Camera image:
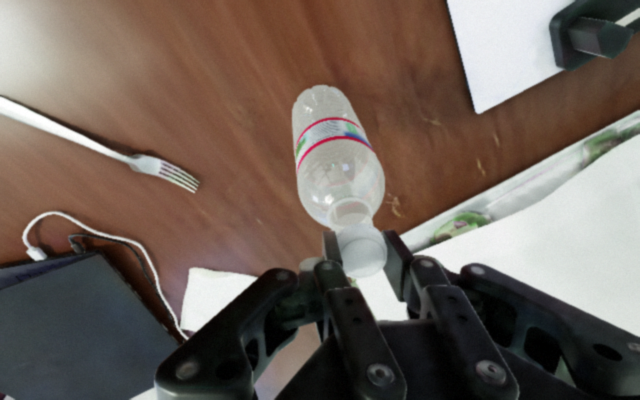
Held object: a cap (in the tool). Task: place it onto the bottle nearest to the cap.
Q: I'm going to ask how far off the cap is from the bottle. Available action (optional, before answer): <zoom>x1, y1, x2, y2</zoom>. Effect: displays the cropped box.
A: <zoom>310, 180, 410, 280</zoom>
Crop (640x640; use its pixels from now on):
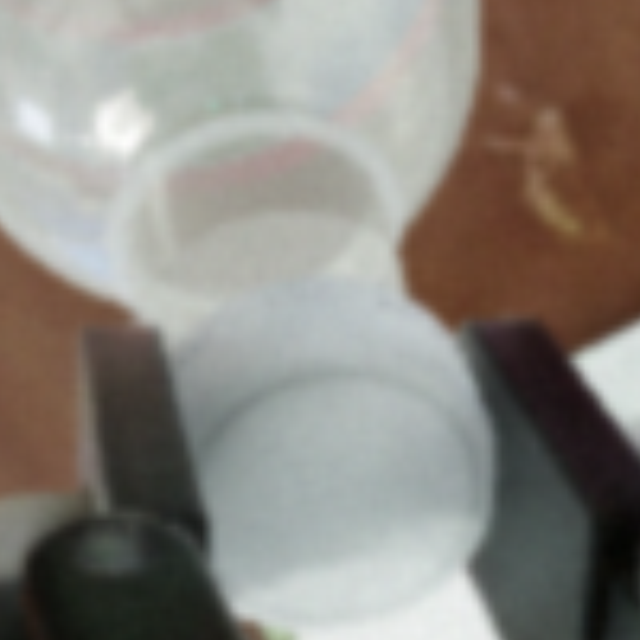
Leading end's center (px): x=309, y=423
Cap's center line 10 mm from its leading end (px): x=329, y=488
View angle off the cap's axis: 33°
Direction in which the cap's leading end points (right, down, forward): [-0.05, -0.39, 0.92]
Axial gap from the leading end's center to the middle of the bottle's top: 1.7 cm
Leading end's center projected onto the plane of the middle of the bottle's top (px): x=273, y=295
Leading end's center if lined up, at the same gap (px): x=311, y=439

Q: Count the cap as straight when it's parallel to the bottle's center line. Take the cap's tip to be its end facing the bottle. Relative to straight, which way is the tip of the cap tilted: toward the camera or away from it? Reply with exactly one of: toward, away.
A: away

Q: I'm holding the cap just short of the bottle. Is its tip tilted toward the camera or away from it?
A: Away from the camera.

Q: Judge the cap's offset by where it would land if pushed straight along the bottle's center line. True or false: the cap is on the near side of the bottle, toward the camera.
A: True

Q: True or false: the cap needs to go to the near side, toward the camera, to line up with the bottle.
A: False
